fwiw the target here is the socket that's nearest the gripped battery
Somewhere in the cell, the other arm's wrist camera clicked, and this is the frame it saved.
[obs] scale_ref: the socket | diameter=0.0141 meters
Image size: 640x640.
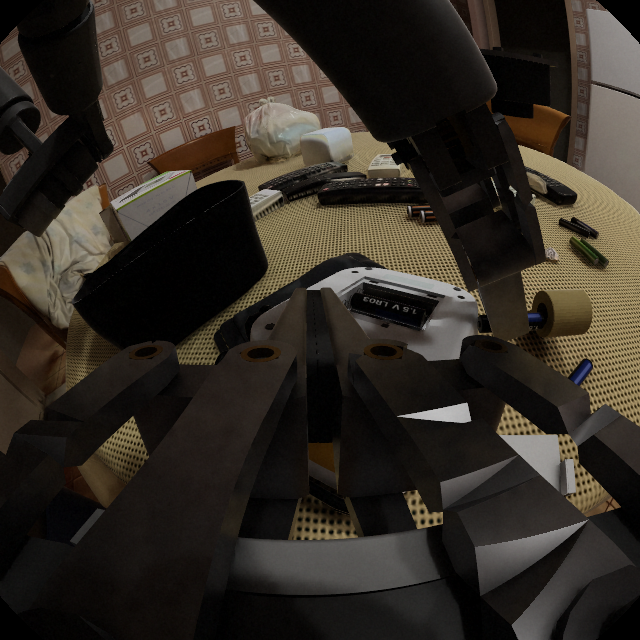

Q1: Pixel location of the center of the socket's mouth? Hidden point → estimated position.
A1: [542, 314]

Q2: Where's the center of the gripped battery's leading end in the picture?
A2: [540, 321]

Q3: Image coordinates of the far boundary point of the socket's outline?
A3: [536, 314]

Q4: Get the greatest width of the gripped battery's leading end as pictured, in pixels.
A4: 17

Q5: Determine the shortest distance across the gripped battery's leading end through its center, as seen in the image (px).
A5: 8

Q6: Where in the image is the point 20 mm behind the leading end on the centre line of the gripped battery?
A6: [514, 322]

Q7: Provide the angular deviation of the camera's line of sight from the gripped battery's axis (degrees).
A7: 59

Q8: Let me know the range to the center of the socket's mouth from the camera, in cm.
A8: 19.8 cm

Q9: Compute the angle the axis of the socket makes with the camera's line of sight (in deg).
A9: 59

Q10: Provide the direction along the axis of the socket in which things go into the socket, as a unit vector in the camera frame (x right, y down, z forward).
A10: [0.98, -0.05, -0.22]

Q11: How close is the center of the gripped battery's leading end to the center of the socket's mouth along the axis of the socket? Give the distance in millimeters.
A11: 2.1 mm

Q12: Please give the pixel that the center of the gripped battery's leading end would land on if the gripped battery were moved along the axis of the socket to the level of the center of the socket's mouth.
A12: [543, 321]

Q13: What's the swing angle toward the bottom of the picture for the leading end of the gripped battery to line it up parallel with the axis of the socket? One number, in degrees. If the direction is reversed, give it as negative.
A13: 0

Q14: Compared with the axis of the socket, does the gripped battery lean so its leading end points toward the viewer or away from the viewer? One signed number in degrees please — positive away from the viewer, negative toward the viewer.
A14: +1

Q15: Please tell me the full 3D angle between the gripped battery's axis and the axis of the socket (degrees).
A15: 1
